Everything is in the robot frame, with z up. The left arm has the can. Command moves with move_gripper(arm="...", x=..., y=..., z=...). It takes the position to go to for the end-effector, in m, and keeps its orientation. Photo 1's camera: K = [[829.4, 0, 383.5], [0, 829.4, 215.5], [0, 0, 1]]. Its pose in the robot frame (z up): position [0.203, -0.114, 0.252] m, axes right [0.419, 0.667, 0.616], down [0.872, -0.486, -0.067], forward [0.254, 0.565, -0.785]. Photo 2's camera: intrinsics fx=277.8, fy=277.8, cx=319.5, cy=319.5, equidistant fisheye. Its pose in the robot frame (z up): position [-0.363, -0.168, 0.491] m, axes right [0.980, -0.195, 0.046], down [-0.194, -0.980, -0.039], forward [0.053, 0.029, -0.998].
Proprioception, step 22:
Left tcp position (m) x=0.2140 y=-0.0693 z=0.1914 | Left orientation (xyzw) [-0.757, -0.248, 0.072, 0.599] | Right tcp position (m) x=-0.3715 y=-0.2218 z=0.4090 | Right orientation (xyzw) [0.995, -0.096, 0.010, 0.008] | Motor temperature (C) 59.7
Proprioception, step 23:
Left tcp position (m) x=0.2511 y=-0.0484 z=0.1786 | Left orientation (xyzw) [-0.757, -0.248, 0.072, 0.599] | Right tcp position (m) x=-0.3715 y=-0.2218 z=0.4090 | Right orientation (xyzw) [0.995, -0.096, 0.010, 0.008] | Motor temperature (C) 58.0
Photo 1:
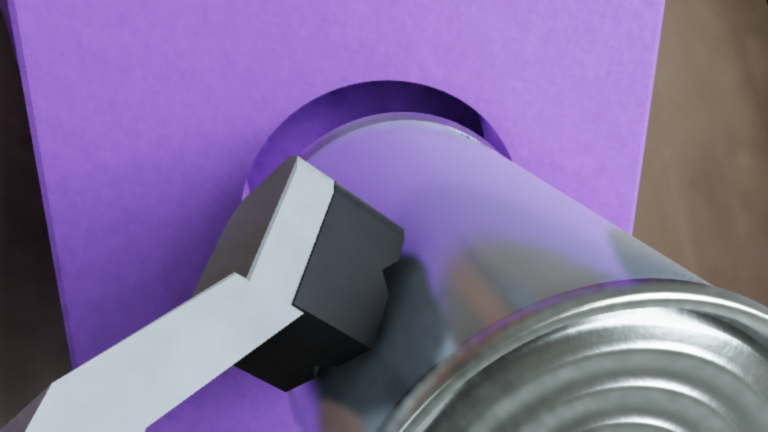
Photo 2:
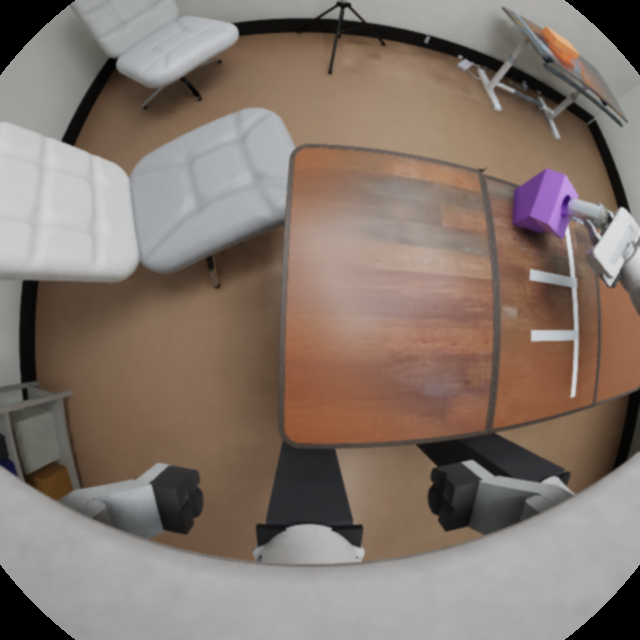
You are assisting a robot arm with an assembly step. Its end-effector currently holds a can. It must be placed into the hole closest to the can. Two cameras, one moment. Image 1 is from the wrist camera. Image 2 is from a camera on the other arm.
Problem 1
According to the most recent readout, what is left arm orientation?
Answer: [-0.757, -0.248, 0.072, 0.599]
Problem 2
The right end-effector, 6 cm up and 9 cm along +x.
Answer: move_gripper(arm="right", x=-0.2815, y=-0.2218, z=0.4690)
